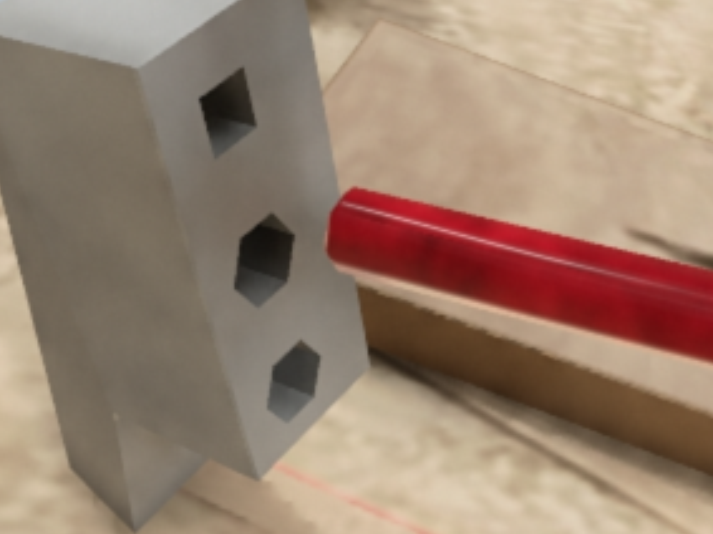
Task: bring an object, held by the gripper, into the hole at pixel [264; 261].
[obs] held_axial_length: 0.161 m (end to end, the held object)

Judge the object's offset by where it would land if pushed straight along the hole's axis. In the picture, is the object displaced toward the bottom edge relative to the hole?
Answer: No

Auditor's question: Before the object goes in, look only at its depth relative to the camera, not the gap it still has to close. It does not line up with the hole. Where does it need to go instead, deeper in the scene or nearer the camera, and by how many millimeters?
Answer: Deeper in the scene, 4.4 mm

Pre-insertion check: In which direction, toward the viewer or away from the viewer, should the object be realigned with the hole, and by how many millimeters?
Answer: Away from the viewer, 4.4 mm

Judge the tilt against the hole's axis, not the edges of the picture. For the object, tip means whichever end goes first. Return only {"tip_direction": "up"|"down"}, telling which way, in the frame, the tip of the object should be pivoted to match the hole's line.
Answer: {"tip_direction": "up"}

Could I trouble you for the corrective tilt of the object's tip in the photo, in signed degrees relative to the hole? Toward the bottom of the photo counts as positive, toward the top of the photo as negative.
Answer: -3°

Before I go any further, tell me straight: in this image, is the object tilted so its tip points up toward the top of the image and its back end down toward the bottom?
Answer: No

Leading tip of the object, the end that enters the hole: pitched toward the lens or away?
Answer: Toward the lens
